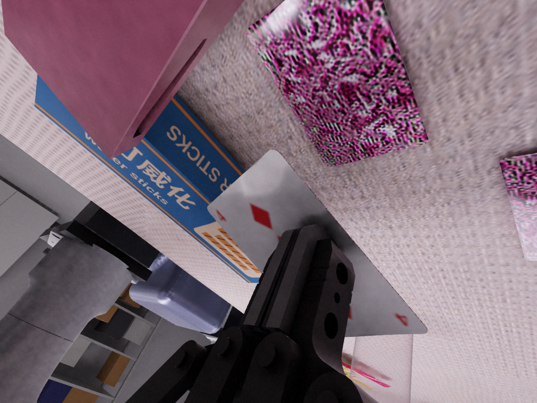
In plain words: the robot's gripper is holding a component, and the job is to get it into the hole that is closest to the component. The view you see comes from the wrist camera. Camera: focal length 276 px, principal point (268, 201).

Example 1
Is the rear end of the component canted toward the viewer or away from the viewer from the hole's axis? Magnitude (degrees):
7 degrees toward

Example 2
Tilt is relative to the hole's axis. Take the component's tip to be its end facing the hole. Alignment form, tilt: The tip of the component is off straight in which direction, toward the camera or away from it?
The tip is off straight by 7° away from the camera.

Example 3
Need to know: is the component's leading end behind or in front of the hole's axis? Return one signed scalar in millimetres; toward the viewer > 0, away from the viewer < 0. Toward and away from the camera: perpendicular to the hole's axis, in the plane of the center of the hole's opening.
-7

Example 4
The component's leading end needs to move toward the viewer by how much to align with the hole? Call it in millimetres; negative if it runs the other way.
7

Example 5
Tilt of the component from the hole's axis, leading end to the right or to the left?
left
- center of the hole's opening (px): (160, 99)
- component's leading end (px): (232, 183)
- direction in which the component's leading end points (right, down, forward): [-0.65, -0.75, -0.11]
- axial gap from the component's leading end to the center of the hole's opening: 38 mm
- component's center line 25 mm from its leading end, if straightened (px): (268, 231)
